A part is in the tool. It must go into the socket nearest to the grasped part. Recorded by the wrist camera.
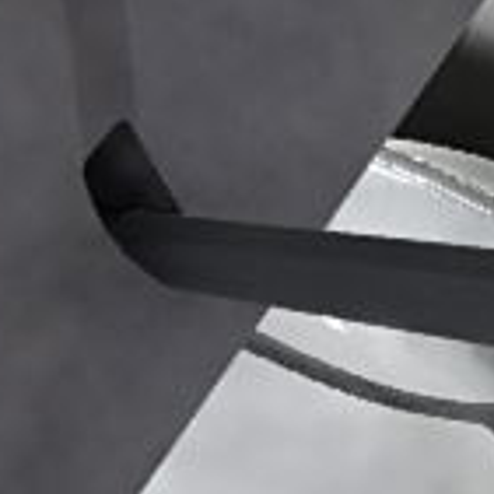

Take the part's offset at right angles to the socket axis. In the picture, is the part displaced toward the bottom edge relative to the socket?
Yes
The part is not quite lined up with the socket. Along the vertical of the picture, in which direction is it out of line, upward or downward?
Downward
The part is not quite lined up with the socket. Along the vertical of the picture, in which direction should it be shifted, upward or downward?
Upward
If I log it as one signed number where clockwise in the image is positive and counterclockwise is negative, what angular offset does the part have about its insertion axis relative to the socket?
-9°
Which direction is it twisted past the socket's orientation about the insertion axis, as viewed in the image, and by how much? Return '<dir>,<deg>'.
counterclockwise,9
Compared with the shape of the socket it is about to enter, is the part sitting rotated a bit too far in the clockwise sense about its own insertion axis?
No
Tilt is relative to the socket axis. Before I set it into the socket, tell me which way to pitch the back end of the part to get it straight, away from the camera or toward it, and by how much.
Away from the camera by 10°
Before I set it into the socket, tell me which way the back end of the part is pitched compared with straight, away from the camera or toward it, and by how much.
Toward the camera by 10°
